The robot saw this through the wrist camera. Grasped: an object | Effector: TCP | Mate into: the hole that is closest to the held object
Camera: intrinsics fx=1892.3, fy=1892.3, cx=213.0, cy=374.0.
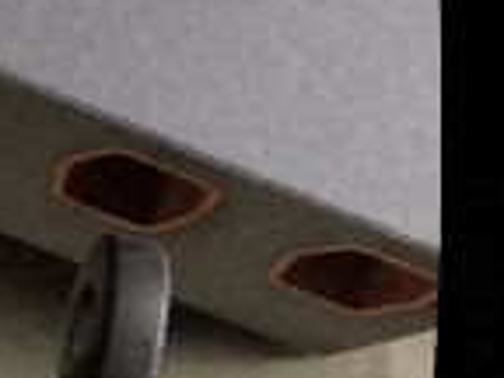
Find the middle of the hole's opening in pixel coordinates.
(129, 191)

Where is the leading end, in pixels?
(122, 240)

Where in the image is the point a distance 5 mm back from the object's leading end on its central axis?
(118, 289)

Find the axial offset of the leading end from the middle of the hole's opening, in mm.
6.9 mm

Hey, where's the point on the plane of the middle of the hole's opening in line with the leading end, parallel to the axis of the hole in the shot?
(145, 174)

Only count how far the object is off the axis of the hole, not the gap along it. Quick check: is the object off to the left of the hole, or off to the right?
It's off to the right.

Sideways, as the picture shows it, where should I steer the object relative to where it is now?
Further left

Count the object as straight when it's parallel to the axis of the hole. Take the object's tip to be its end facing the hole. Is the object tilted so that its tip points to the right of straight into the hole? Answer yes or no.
no

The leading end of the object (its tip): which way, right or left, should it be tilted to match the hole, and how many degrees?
Right, 12°

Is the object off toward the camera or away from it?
toward

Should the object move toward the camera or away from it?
away

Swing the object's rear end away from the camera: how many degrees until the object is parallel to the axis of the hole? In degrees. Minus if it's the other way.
8

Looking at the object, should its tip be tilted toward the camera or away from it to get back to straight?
toward

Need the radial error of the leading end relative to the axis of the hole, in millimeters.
8.2 mm
